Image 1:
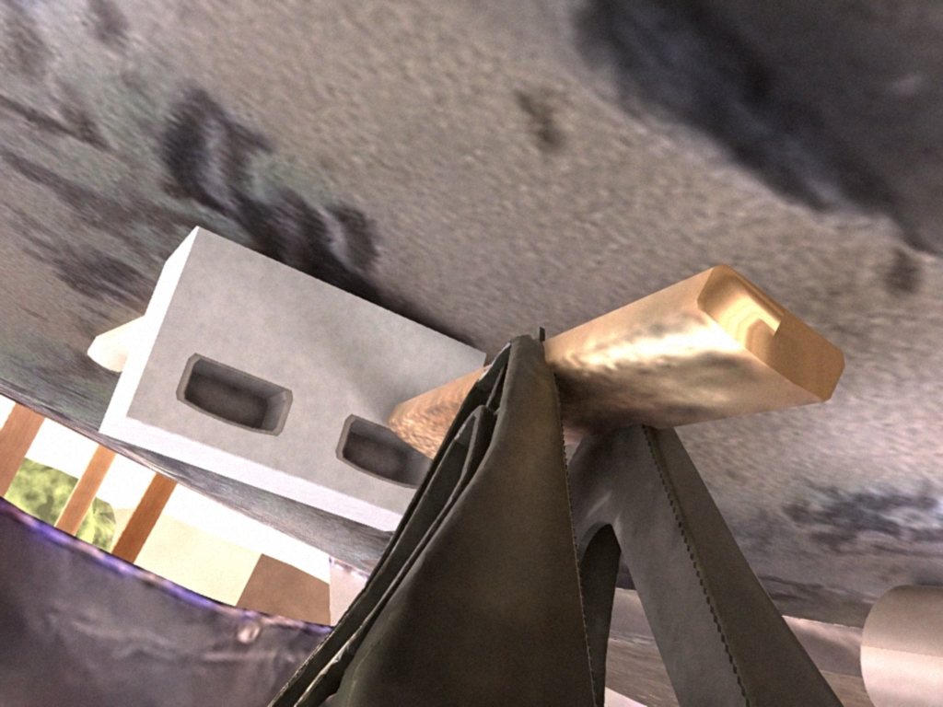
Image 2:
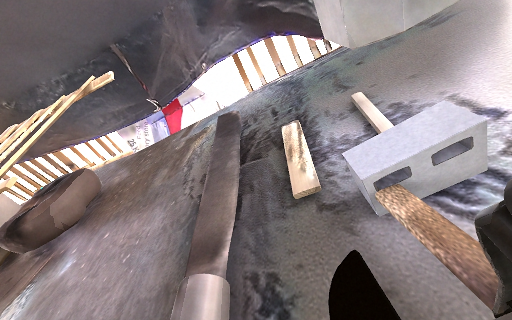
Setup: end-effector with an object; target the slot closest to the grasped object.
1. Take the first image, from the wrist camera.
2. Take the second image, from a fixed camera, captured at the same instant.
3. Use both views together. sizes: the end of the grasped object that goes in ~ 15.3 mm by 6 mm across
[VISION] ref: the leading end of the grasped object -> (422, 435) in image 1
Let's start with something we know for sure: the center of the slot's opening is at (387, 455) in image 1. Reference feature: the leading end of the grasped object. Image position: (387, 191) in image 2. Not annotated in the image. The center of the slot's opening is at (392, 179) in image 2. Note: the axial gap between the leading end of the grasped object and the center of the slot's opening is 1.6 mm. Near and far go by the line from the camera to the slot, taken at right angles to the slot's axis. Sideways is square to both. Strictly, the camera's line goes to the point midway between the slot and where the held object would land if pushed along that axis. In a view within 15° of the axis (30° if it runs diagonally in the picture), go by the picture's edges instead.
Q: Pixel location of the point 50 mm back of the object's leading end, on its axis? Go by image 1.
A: (517, 407)

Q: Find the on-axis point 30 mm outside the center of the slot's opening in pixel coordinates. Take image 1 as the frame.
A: (458, 440)

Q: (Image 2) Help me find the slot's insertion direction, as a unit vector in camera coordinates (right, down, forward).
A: [-0.08, -0.56, 0.82]

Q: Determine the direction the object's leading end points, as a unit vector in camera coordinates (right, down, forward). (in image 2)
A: [-0.16, -0.44, 0.88]

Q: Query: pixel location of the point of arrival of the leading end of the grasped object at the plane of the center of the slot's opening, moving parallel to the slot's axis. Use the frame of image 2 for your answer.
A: (385, 189)

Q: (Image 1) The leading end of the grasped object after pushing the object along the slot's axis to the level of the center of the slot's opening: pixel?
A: (418, 436)

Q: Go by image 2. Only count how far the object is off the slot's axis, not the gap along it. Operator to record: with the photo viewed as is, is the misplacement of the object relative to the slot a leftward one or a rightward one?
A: Leftward

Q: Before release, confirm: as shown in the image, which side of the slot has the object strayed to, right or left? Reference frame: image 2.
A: Left

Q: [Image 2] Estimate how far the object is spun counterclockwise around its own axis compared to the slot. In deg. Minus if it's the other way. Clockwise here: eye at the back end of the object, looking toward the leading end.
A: -14

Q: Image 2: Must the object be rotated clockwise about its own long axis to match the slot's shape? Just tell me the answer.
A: no

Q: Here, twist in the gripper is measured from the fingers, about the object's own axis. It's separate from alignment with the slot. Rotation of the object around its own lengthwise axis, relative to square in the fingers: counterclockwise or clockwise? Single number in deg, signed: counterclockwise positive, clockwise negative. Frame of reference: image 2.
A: -8

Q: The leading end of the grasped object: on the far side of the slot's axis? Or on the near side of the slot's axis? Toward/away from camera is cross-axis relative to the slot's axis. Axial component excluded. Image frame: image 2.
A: far side

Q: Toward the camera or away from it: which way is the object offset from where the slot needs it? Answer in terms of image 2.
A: Away

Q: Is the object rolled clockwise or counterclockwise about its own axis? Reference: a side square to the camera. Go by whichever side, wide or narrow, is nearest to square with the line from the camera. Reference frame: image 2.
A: clockwise

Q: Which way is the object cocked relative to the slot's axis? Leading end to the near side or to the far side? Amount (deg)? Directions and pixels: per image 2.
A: far side, 2°

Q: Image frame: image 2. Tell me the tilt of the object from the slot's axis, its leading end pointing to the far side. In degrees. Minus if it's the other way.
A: 2

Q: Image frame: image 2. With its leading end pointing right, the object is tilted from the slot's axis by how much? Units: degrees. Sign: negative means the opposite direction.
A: -8

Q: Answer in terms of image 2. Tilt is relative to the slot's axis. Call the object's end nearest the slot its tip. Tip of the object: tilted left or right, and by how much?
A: Left by 8°
